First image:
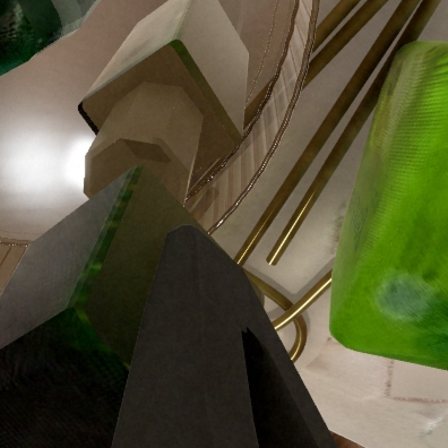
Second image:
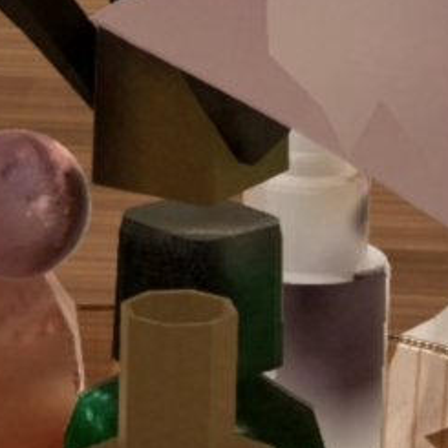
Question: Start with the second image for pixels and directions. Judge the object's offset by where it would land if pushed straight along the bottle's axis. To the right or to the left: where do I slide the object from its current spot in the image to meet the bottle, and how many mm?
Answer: To the left, 2 mm

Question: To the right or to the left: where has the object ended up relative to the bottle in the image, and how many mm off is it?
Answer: To the right, 2 mm

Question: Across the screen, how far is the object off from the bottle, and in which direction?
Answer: 2 mm to the right

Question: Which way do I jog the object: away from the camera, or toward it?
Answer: away

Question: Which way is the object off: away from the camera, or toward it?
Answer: toward
